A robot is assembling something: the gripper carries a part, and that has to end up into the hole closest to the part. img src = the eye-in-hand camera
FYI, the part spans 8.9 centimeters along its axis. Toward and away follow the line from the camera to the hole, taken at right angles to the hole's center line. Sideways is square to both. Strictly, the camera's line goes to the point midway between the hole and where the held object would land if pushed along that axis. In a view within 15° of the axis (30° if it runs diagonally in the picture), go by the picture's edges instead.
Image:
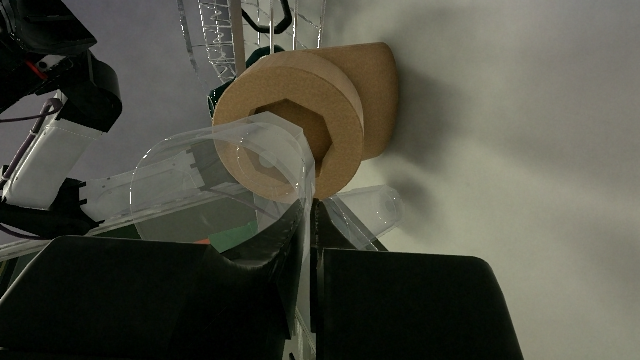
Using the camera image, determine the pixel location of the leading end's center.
(269, 157)
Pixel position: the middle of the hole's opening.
(287, 145)
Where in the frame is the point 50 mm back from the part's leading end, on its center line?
(246, 187)
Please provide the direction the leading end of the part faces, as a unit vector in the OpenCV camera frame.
[0.10, -0.41, 0.91]
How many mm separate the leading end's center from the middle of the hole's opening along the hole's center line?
21.9 mm
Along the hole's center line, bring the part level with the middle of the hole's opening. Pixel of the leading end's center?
(275, 143)
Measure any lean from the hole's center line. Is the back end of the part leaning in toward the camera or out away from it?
toward
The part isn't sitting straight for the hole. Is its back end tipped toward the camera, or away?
Toward
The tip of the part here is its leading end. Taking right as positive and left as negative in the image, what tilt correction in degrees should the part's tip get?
-4.6°
